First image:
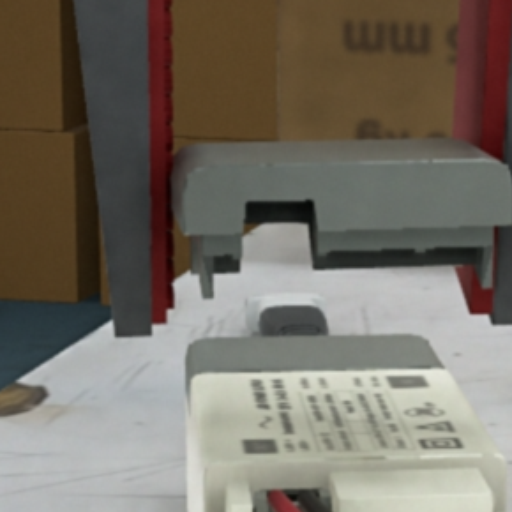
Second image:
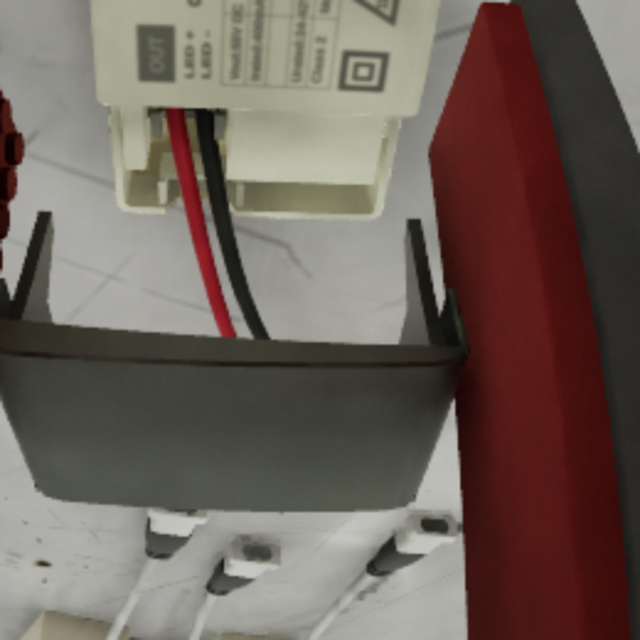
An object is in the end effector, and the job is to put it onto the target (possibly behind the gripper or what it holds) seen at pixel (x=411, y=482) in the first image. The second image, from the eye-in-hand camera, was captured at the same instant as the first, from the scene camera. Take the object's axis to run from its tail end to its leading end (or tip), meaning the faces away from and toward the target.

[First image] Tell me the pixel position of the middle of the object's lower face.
x=338, y=284
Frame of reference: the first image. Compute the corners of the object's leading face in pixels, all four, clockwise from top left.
x=190, y=275, x=461, y=265, x=492, y=293, x=202, y=304
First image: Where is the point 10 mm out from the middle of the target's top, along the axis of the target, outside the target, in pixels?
x=411, y=407
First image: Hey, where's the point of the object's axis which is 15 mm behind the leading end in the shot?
x=336, y=166
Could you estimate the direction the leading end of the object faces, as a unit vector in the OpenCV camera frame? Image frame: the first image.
[-0.01, 0.98, 0.19]
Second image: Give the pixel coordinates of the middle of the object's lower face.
x=228, y=296
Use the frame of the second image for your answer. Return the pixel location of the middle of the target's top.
x=305, y=145
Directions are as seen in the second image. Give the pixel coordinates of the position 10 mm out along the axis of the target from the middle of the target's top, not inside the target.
x=311, y=196
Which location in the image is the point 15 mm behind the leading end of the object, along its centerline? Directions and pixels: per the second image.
x=222, y=421
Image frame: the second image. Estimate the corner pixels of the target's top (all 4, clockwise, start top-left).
x=228, y=101, x=389, y=106, x=375, y=186, x=226, y=182
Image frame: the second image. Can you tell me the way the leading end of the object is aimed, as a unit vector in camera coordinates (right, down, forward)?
[0.02, -0.61, 0.79]
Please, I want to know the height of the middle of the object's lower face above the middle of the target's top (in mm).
26.3 mm
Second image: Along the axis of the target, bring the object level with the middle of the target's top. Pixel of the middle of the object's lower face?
x=232, y=141
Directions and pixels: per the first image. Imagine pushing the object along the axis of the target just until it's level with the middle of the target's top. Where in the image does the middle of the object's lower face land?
x=338, y=484
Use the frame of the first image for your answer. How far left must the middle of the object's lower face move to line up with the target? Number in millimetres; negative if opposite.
-9.4
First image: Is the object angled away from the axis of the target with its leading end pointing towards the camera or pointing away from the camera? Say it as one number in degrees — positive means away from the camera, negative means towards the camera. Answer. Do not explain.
-0.8
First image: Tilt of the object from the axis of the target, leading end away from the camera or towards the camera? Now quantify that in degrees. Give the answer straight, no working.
Towards, 0.8 degrees
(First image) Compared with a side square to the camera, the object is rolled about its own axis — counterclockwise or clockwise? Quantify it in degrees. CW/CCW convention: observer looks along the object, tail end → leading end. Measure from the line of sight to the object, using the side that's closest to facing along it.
Counterclockwise, 7.0 degrees
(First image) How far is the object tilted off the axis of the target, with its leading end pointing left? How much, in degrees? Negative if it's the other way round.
-1.2
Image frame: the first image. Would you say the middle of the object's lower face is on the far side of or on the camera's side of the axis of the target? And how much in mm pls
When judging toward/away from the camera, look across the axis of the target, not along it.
Camera's side, 0.8 mm
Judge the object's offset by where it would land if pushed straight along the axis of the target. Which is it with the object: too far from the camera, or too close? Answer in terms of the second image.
Too close to the camera, 1.1 mm.
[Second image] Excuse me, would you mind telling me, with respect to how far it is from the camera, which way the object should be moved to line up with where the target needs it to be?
Farther from the camera
